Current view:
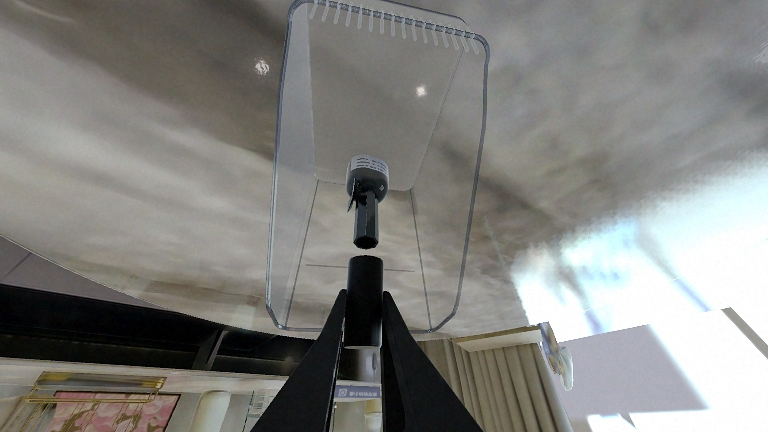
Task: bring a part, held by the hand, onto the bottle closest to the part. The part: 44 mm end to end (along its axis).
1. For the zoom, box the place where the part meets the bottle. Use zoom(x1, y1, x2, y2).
zoom(280, 170, 470, 360)
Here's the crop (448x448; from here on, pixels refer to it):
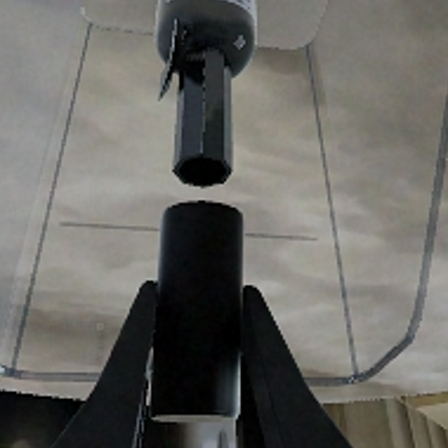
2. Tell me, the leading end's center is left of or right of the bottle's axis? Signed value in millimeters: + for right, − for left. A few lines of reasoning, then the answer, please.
Leading end at [202, 217], bottle at [202, 171]
Gap along the axis ≈ 14.1 mm
Pushed straight on, it lands at [203, 170]
Its miss has a component of 1.1 px right
Scale that way ≈ 3.79 px/mm
Offset = 1.1 / 3.79 = 0.3 mm
Answer: +0.3
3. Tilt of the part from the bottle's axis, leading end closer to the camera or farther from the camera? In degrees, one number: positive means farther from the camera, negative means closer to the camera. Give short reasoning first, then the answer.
If it were straight, the part would be seen about 60° from end-on
It's seen about 67° from end-on
Its tail end leans 67 - 60 = 7° farther from the camera, so its leading end points closer to the camera
Answer: -7
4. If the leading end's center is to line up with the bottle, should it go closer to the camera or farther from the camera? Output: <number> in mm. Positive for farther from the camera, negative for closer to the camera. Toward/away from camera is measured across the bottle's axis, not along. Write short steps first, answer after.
Leading end at [202, 217], bottle at [202, 171]
Gap along the axis ≈ 14.1 mm
Pushed straight on, it lands at [203, 170]
Its miss has a component of 1.0 px closer to the camera
Scale that way ≈ 2.16 px/mm
Offset = 1.0 / 2.16 = 0.5 mm
Answer: +0.5
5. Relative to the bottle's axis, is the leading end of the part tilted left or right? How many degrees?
1° right
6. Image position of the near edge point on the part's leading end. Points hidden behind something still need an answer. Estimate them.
[203, 200]
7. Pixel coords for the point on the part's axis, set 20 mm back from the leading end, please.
[199, 299]
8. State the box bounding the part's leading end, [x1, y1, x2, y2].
[161, 200, 243, 232]
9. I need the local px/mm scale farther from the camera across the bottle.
2.2
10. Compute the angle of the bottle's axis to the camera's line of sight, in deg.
55
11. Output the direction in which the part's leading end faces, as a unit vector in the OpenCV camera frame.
[0.00, -0.83, 0.55]
